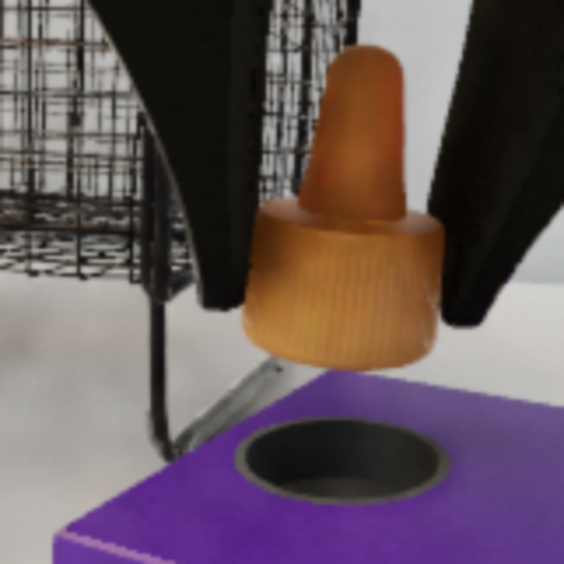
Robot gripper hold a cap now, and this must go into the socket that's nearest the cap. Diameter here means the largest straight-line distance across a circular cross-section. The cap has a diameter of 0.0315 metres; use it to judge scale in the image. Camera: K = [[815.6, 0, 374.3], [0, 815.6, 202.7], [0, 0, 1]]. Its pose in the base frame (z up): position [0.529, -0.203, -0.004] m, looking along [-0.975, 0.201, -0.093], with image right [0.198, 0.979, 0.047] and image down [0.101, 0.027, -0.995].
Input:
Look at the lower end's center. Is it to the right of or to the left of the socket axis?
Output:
Left

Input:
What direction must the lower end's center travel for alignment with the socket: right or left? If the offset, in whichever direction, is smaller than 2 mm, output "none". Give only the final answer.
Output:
none

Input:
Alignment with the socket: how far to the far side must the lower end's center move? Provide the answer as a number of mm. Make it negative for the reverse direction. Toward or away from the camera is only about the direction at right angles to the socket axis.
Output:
1.7

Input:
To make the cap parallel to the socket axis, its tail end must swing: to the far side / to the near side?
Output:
Far side

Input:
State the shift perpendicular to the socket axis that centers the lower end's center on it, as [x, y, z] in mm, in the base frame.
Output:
[-1.4, 1.9, 0.0]

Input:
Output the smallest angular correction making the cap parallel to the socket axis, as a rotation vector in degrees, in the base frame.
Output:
[3, -5, 0]

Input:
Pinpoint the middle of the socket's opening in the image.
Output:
[342, 455]

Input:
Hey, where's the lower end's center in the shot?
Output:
[338, 333]

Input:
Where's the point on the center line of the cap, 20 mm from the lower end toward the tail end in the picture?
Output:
[351, 212]

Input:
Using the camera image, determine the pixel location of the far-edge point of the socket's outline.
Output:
[343, 420]

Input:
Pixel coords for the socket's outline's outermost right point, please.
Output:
[439, 458]

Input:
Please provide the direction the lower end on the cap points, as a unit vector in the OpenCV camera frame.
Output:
[-0.11, 0.98, 0.18]

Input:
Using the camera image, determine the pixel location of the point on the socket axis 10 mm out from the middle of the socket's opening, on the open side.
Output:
[345, 396]

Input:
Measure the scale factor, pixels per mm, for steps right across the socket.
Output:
6.0

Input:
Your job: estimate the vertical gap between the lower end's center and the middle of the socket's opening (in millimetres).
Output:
20.9

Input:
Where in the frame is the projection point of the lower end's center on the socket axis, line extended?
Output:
[348, 331]
